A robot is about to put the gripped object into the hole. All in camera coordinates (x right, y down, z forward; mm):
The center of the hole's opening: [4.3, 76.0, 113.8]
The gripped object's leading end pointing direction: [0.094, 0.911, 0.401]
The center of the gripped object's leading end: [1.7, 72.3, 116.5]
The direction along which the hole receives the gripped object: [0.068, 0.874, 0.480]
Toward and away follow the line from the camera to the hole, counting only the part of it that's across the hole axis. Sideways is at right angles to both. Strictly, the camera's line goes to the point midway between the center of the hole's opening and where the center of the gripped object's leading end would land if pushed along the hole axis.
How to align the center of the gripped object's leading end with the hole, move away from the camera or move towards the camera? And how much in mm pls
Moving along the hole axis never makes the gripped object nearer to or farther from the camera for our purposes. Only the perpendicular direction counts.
towards, 4.3 mm

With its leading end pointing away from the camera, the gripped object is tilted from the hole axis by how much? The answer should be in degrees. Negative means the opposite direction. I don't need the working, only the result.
-5

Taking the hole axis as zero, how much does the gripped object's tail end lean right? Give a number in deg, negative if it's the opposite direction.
-1

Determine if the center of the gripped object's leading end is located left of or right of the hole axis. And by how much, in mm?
left, 2.2 mm
